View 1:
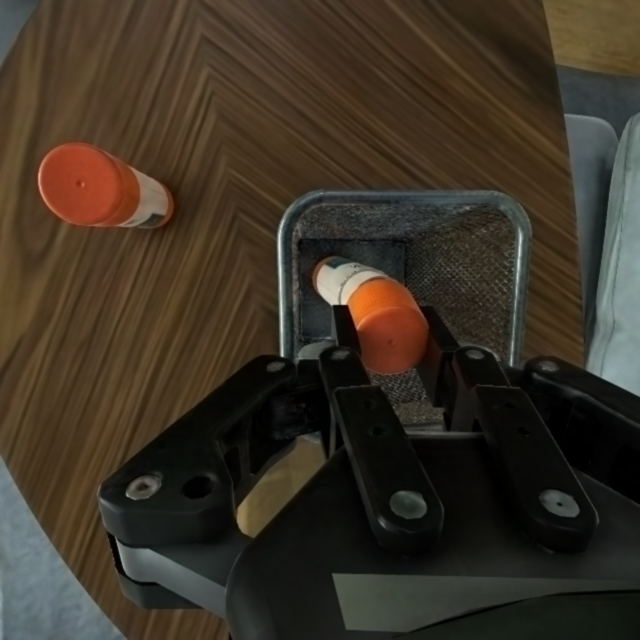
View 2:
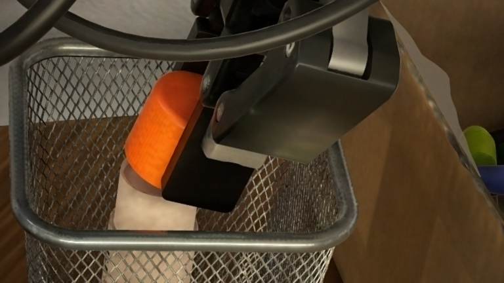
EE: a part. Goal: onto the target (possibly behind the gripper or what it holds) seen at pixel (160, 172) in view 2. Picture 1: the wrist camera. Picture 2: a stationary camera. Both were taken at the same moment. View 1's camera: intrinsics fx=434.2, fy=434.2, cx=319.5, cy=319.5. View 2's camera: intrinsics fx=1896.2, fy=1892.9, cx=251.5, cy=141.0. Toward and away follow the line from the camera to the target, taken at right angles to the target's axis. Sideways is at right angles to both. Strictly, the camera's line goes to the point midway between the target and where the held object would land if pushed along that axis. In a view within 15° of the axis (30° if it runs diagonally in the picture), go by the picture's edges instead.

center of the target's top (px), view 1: (379, 305)
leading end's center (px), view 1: (379, 312)
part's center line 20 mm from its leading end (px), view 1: (389, 336)
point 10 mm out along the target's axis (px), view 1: (387, 310)
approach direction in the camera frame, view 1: [-0.16, -0.20, 0.97]
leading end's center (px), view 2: (168, 161)
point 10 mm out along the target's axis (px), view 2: (164, 144)
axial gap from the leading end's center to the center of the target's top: 0.0054 m
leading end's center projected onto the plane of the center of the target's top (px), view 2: (166, 175)
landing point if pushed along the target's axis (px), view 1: (375, 309)
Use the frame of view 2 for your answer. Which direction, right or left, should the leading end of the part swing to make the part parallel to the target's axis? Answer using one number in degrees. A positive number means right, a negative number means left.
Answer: 15
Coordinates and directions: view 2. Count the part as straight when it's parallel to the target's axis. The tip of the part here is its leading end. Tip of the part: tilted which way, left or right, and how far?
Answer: 15° to the left
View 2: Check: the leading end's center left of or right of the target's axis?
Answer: right
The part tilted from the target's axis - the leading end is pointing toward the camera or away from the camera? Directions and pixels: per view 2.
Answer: away
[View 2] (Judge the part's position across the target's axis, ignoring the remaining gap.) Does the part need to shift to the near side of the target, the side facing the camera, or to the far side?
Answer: far
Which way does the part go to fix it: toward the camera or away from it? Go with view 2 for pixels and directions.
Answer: Away from the camera, 1.3 mm.
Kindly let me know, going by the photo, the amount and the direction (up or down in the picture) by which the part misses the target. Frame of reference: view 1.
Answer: Down, 2.2 mm
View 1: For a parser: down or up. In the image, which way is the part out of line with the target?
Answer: down
